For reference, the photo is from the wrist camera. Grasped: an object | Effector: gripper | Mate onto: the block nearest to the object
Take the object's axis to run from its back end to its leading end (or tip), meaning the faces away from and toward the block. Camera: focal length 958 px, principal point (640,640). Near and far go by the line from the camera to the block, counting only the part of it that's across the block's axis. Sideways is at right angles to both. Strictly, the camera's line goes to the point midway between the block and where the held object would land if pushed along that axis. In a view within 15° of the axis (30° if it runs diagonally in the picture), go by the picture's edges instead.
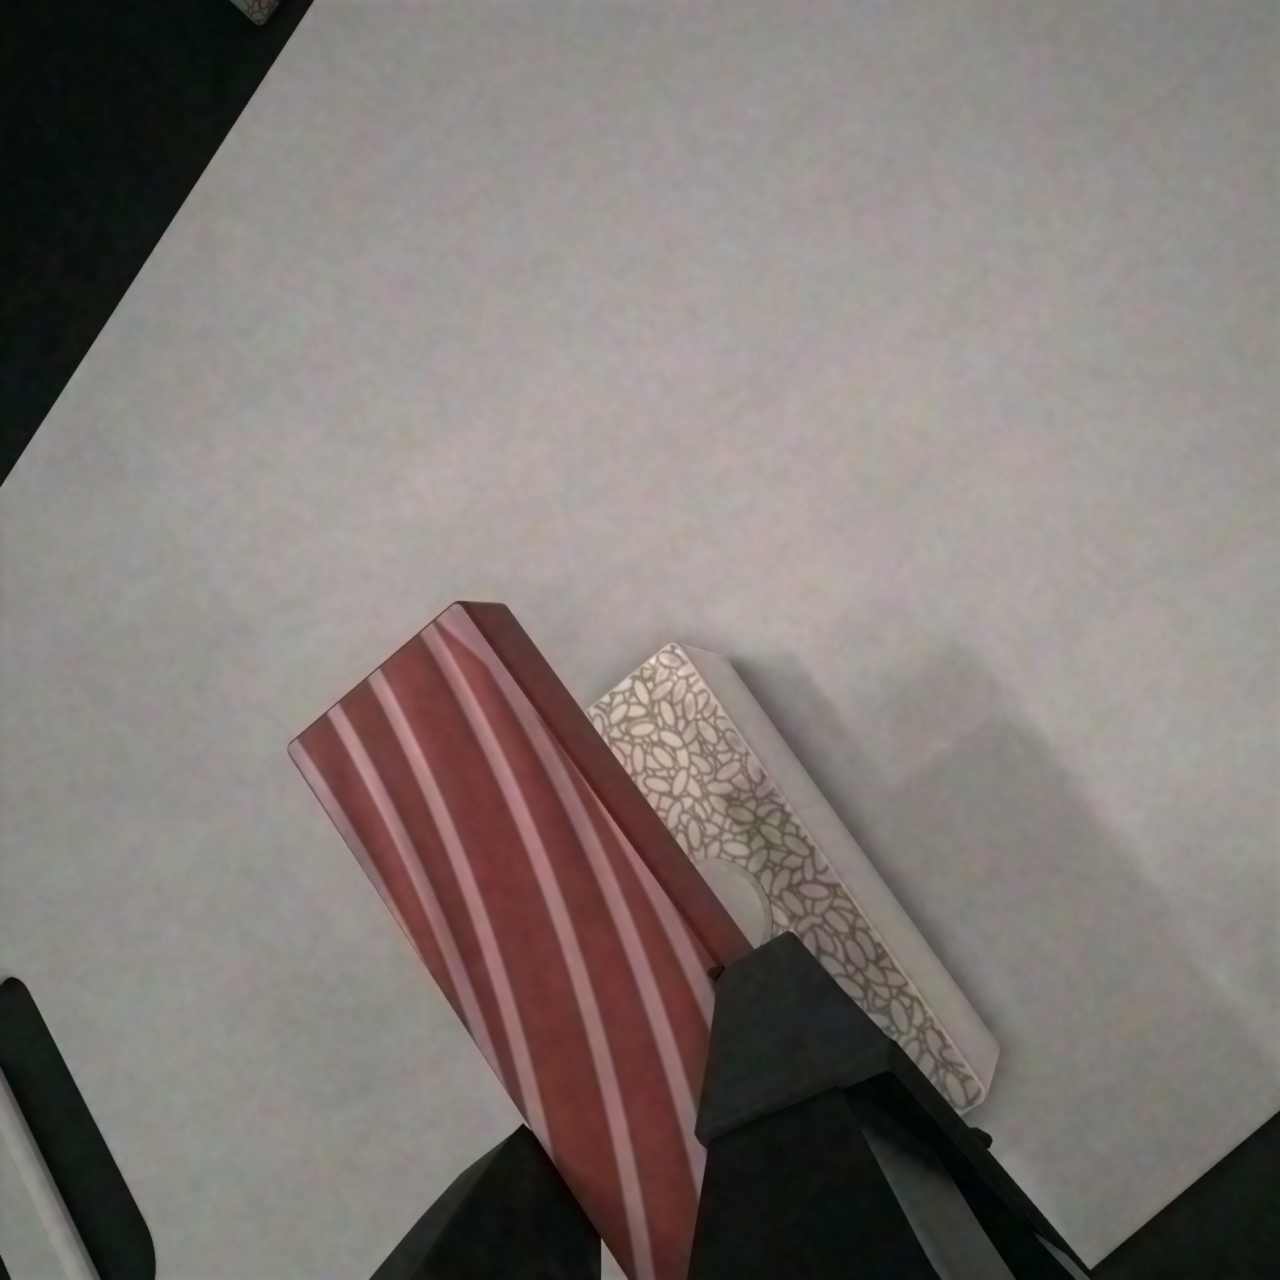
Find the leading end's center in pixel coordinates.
(630,974)
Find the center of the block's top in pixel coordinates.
(713,918)
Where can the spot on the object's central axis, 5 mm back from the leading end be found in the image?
(613,992)
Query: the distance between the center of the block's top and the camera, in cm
13.6 cm
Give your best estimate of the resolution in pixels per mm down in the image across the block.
7.7
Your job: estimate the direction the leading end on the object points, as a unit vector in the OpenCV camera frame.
[0.32, -0.01, 0.95]
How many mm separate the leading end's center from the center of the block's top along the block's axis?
37.4 mm
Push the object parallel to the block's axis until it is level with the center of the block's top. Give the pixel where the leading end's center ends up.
(750,917)
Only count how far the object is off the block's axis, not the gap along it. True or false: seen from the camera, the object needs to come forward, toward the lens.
False
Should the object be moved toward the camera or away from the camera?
away from the camera
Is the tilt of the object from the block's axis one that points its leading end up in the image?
Yes
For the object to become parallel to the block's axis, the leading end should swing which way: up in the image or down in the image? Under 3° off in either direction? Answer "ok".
Down
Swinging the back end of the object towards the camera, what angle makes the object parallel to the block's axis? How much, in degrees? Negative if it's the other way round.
-2
